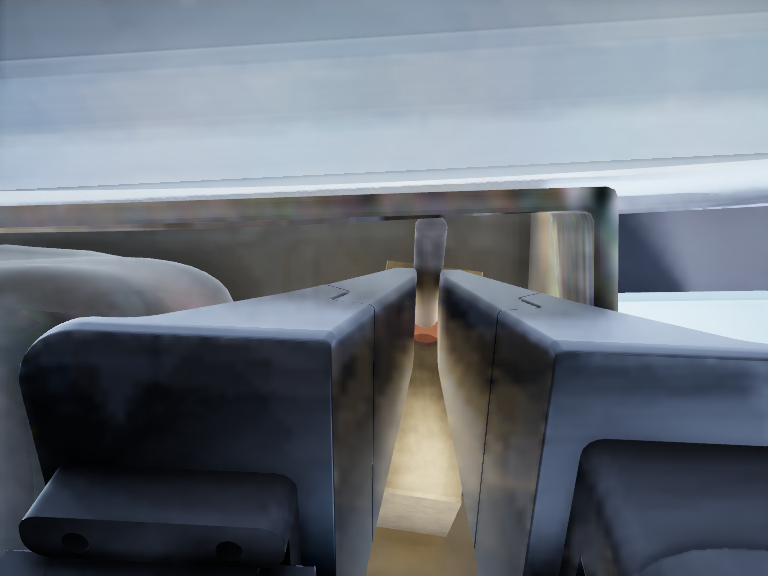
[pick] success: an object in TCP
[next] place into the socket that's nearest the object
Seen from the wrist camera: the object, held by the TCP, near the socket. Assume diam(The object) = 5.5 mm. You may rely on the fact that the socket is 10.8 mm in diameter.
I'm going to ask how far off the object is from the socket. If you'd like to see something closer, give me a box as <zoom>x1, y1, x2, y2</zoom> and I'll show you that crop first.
<zoom>330, 220, 490, 380</zoom>
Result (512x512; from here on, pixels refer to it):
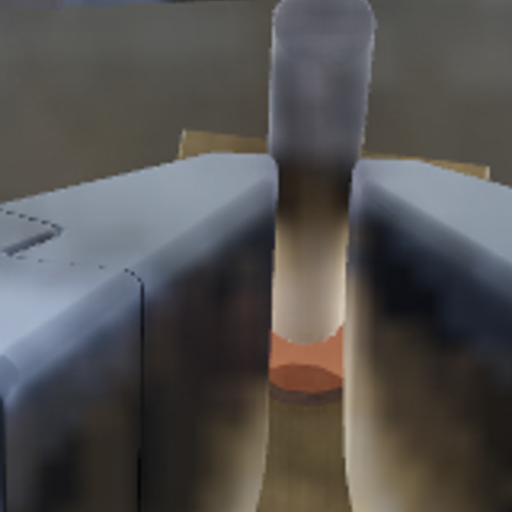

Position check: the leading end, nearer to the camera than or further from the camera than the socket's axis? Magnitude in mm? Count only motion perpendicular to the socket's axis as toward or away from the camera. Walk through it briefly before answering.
Leading end at (303, 311), socket at (309, 317)
Gap along the axis ≈ 2.1 mm
Pushed straight in, it lands at (302, 325)
Its miss has a component of 7.9 px nearer to the camera
Scale that way ≈ 13.45 px/mm
Offset = 7.9 / 13.45 = 0.6 mm
=> 0.6 mm nearer

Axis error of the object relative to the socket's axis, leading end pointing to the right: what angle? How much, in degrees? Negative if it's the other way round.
1

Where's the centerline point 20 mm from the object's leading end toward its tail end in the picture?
(315, 146)

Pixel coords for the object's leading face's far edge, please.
(307, 275)

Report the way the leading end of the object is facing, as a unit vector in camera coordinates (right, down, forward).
[0.02, 0.52, 0.85]

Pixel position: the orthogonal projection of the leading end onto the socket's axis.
(310, 304)

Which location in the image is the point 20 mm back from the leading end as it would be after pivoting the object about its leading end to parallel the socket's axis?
(318, 164)

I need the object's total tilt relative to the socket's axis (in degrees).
4
